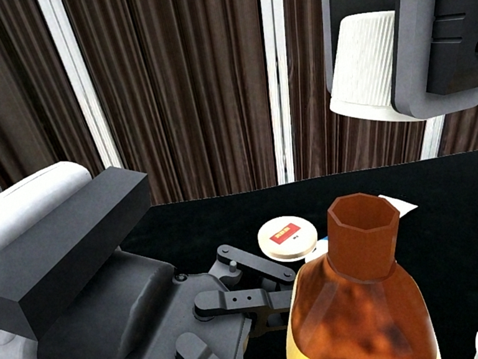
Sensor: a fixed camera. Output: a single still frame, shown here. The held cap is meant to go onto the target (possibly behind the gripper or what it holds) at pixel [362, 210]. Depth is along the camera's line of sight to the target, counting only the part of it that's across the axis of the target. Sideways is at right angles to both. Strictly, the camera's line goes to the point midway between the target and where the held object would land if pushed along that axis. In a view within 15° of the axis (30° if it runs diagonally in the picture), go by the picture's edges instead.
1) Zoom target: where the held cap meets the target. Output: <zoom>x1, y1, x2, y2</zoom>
<zoom>188, 0, 478, 290</zoom>
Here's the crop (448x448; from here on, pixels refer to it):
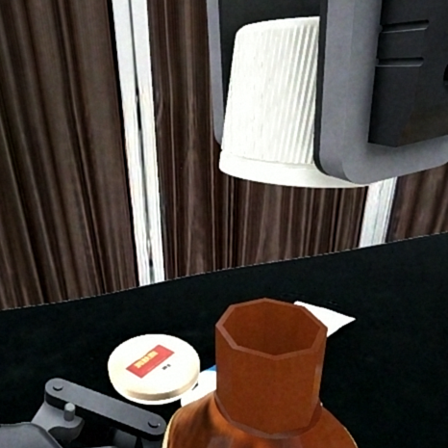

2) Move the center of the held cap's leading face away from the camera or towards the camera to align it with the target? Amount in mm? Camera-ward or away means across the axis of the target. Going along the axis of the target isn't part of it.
towards, 5.5 mm

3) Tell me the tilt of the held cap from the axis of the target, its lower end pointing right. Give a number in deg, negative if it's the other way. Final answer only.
-6

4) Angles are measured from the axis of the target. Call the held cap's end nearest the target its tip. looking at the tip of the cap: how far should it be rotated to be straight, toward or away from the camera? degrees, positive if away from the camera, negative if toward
+8°

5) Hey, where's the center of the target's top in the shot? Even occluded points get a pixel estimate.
[269, 325]

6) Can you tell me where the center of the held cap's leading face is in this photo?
[295, 171]

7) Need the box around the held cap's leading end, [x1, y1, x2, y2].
[219, 159, 381, 188]

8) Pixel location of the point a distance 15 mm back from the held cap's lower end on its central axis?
[311, 89]

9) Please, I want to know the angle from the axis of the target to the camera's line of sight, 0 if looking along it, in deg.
54°

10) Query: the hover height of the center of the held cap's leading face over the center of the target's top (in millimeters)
33.7 mm

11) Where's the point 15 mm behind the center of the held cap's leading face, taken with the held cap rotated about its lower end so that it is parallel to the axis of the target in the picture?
[301, 90]

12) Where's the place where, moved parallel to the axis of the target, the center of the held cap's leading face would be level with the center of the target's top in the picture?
[284, 313]

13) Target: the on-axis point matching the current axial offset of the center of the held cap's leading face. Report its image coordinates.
[278, 181]
